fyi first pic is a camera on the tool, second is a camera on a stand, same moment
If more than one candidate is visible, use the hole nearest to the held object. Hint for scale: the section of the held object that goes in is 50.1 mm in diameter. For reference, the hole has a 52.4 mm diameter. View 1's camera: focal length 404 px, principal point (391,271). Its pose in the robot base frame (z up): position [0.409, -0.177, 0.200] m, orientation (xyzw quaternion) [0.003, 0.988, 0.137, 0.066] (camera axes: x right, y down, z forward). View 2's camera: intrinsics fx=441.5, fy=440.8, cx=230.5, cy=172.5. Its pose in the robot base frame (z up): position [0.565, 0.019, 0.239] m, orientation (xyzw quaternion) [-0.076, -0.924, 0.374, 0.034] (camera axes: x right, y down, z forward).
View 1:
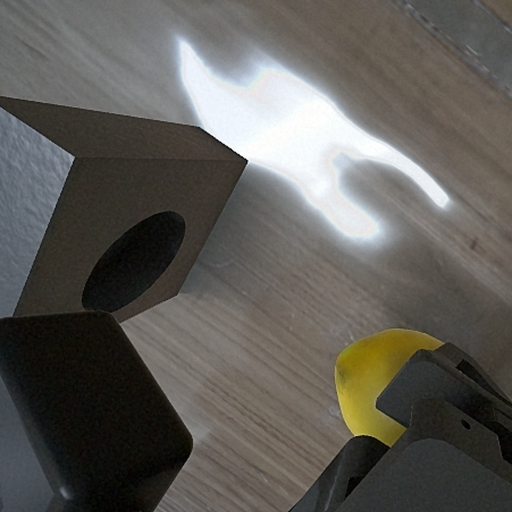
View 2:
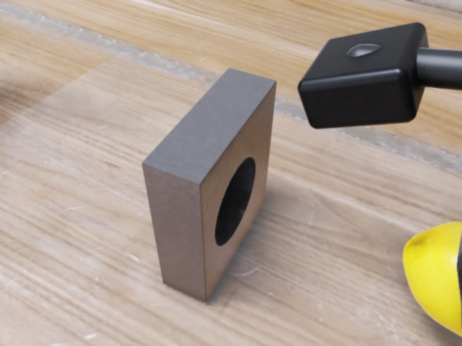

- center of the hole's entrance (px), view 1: (139,263)
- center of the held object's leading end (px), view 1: (338,357)
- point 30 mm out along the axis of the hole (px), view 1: (200,303)
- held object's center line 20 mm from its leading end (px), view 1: (377,378)
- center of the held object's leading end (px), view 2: (405,245)
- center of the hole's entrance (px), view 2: (236,201)
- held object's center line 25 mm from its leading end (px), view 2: (451,269)
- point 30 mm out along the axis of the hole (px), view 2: (287,220)
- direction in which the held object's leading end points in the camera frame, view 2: [-0.88, -0.45, 0.17]
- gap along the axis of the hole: 90 mm
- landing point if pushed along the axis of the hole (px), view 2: (246,188)
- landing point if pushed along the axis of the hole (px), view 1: (156,235)

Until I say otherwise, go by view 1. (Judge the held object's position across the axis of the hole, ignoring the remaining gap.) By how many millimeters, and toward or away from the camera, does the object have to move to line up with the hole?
5 mm away from the camera.

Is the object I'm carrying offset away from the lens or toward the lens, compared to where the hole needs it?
It's offset toward the lens.

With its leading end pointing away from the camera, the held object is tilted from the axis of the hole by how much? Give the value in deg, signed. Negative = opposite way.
-9

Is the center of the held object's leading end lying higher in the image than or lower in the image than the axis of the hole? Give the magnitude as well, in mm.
higher, 13 mm

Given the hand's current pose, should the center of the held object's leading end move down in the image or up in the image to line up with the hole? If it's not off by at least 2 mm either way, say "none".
down
